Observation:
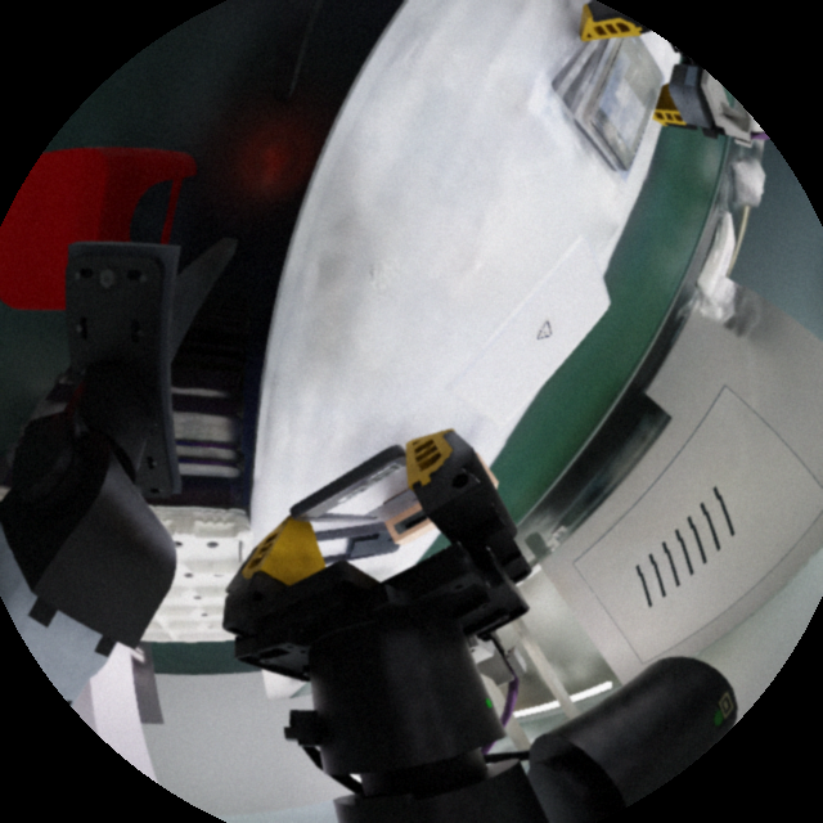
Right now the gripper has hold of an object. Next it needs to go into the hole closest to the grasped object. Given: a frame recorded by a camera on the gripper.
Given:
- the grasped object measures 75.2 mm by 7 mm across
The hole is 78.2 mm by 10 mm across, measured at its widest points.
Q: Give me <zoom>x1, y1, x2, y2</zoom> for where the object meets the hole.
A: <zoom>250, 360, 490, 600</zoom>
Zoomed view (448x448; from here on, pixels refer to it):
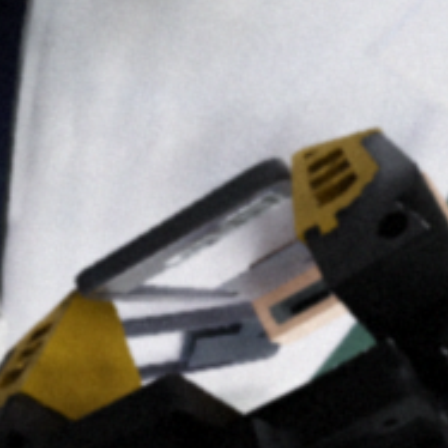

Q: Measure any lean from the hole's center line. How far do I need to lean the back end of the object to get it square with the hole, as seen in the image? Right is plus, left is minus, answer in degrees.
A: 3°

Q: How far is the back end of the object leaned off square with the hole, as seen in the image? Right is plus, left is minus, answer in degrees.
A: -3°

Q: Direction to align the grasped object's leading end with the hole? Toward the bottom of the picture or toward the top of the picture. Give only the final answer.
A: Down

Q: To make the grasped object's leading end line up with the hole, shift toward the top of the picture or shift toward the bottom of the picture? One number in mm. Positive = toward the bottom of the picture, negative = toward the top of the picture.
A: 6.2

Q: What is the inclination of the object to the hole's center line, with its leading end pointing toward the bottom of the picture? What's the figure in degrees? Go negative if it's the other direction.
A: -8

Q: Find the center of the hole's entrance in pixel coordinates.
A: (346, 275)

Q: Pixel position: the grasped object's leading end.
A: (306, 264)

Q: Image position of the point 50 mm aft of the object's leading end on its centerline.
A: (280, 258)

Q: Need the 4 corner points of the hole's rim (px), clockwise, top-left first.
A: (279, 303), (403, 230), (413, 245), (287, 319)

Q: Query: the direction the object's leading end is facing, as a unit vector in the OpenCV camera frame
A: [0.25, 0.33, 0.91]

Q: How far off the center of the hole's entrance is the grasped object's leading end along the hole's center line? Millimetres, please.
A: Can't tell exactly from nearly end-on: about 0 to 22 mm. A side view would settle it.

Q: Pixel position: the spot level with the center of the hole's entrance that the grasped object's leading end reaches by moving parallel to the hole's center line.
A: (308, 266)
